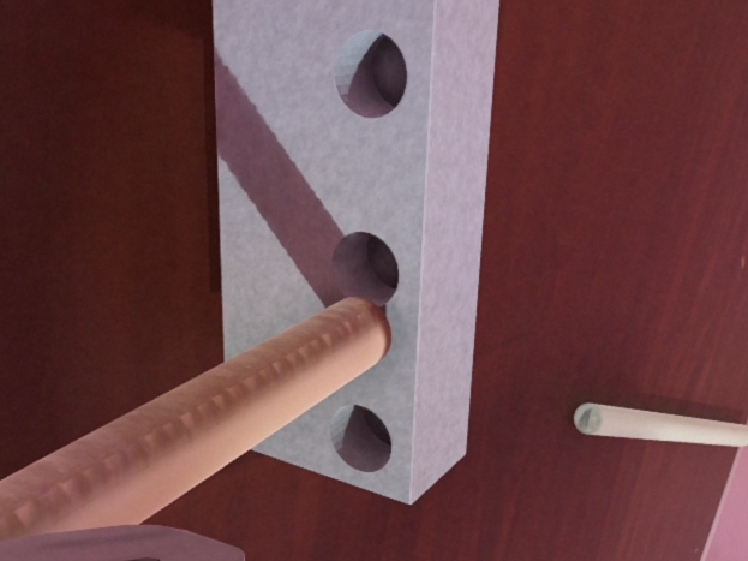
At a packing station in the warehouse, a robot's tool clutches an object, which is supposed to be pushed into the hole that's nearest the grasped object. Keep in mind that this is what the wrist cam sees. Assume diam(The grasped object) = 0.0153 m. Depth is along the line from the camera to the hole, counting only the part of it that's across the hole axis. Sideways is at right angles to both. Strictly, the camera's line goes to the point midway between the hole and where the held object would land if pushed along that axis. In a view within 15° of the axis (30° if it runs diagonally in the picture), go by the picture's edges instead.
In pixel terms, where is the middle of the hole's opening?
(364, 270)
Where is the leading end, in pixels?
(360, 331)
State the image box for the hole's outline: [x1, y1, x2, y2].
[331, 231, 398, 308]
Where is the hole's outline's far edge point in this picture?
(337, 285)
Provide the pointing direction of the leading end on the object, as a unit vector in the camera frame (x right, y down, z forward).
[0.50, -0.30, 0.81]
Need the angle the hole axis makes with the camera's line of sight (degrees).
35°
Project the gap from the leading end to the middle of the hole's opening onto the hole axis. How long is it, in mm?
4.7 mm
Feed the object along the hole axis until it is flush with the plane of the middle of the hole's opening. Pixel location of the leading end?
(371, 324)
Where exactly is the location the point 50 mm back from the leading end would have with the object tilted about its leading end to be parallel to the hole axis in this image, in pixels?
(206, 418)
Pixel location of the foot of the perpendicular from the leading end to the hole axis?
(353, 275)
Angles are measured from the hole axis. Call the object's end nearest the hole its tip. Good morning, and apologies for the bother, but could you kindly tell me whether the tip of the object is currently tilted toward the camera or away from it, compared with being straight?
Away
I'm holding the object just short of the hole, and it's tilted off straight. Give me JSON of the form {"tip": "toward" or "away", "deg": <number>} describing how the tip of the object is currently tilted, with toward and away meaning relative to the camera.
{"tip": "away", "deg": 2}
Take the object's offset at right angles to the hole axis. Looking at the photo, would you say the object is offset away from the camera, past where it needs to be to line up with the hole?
Yes
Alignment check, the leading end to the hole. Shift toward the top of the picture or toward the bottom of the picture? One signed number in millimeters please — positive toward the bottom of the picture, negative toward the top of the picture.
-11.1
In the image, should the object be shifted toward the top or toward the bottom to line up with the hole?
Toward the top
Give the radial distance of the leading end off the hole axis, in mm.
12.2 mm
